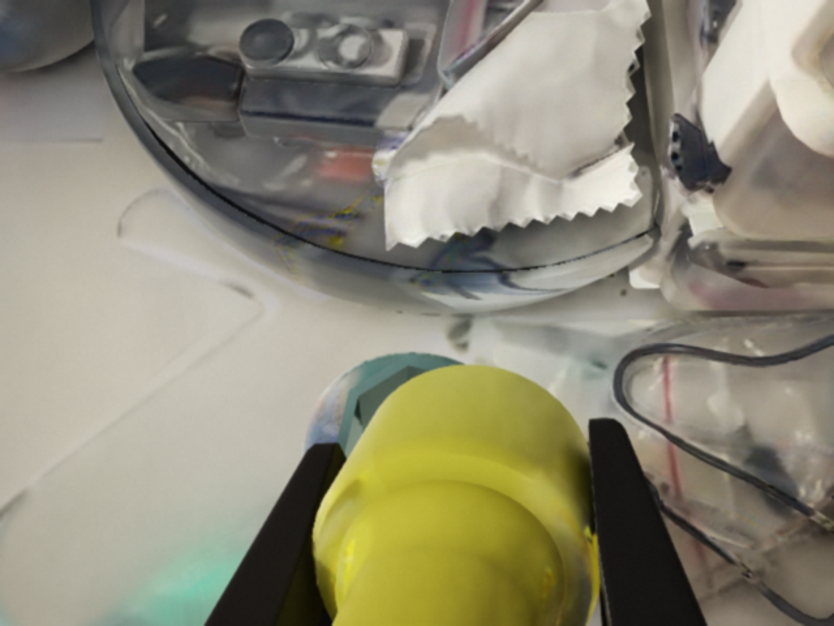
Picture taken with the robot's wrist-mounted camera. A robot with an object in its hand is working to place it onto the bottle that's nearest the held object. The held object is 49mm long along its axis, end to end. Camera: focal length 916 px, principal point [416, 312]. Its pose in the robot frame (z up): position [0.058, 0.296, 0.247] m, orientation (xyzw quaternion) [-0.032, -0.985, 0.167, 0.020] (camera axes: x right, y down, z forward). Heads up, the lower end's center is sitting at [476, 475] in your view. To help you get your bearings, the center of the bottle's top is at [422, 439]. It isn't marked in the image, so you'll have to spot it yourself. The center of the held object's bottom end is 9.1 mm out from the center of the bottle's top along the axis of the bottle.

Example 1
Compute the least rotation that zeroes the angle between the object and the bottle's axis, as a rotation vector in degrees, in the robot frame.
[32, -14, 0]

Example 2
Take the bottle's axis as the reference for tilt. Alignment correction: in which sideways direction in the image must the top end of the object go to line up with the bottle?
Right

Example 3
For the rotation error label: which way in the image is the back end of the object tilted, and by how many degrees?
Left, 11°

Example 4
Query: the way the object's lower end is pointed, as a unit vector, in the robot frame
[-0.23, -0.52, -0.82]

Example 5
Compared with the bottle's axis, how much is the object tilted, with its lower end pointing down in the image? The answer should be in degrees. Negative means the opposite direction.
-32

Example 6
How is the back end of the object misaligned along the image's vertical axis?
Tilted down

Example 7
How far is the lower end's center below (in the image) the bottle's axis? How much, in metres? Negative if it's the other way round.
0.0062

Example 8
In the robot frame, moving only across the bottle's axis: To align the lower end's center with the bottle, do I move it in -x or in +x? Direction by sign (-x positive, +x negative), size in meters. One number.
-0.0058
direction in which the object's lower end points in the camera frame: [0.16, -0.23, 0.96]
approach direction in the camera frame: [-0.03, 0.33, 0.94]
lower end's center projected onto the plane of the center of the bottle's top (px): [469, 487]
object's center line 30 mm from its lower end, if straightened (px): [505, 421]
